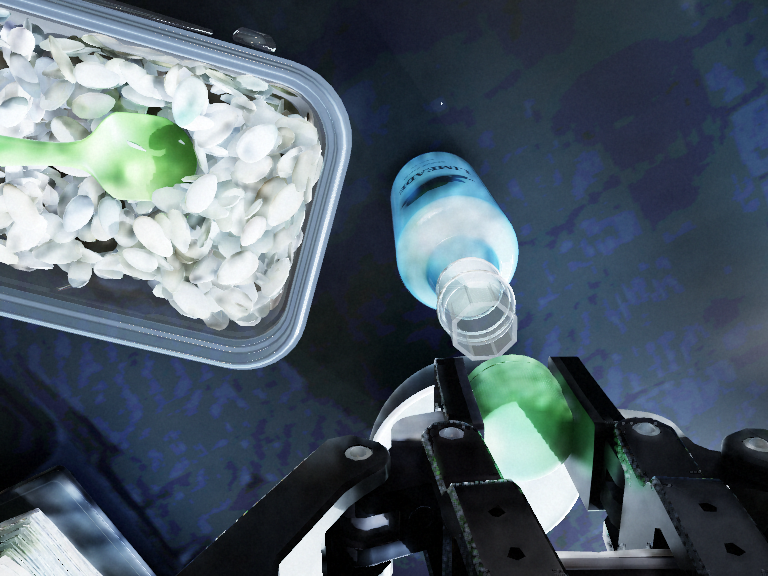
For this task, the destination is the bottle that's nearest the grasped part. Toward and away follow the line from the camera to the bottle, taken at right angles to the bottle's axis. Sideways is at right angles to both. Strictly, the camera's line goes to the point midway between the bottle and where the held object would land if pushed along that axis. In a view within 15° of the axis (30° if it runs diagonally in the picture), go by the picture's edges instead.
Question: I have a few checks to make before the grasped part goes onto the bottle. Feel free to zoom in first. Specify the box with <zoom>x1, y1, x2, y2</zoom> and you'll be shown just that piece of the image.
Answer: <zoom>400, 240, 660, 500</zoom>
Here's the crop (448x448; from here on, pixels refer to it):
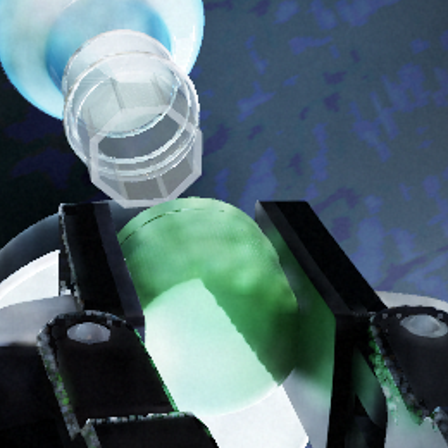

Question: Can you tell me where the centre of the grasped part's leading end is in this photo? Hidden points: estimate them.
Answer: [186, 269]

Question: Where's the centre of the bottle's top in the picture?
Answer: [146, 157]

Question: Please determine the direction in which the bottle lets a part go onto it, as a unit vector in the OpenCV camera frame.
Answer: [-0.02, -0.39, 0.92]

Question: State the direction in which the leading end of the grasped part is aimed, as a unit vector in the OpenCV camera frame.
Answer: [-0.01, -0.40, 0.91]

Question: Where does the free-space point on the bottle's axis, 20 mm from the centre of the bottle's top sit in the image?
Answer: [166, 214]

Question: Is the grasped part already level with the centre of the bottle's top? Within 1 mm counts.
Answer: no

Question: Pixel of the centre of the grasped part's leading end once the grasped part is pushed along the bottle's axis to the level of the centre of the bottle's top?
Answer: [152, 174]

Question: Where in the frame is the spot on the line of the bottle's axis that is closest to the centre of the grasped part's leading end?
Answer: [179, 250]

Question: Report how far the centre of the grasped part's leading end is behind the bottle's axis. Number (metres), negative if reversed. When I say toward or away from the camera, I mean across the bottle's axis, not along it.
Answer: 0.0036

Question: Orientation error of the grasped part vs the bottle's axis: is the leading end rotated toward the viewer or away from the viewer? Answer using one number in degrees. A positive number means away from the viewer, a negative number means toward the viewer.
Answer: -1

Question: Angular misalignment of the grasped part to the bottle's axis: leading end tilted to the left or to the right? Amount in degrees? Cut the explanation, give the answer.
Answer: 1° right
